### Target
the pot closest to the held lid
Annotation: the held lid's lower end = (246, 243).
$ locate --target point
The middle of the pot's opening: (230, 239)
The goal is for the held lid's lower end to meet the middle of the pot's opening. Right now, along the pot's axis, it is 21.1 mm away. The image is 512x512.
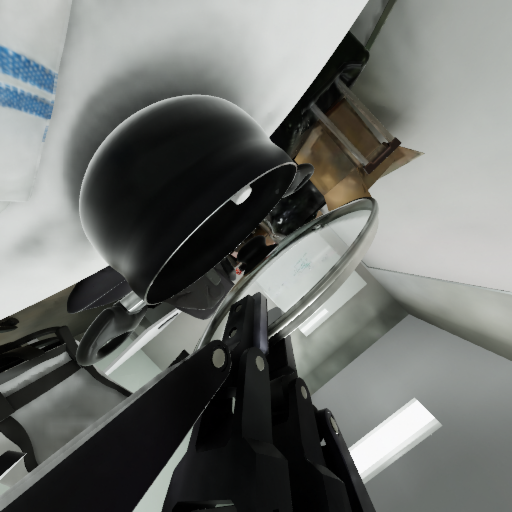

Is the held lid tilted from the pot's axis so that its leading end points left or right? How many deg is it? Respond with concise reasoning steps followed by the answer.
Leading end at (246, 243)
50 mm back along its center line: (272, 272)
If it were straight, that would be at (273, 271)
The difference has a component of 0.5 px left
At about 0.78 px/mm, that's 0.5 / 0.78 = 0.6 mm
Its rear end leans asin(0.6 / 50) = 1° that way, so its leading end points right
=> Right, 1°
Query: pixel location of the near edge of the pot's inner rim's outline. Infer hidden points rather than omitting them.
(204, 219)
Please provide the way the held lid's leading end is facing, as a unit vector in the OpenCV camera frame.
[-0.68, -0.74, -0.03]
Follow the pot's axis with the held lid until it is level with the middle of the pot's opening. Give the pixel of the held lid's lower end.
(234, 231)
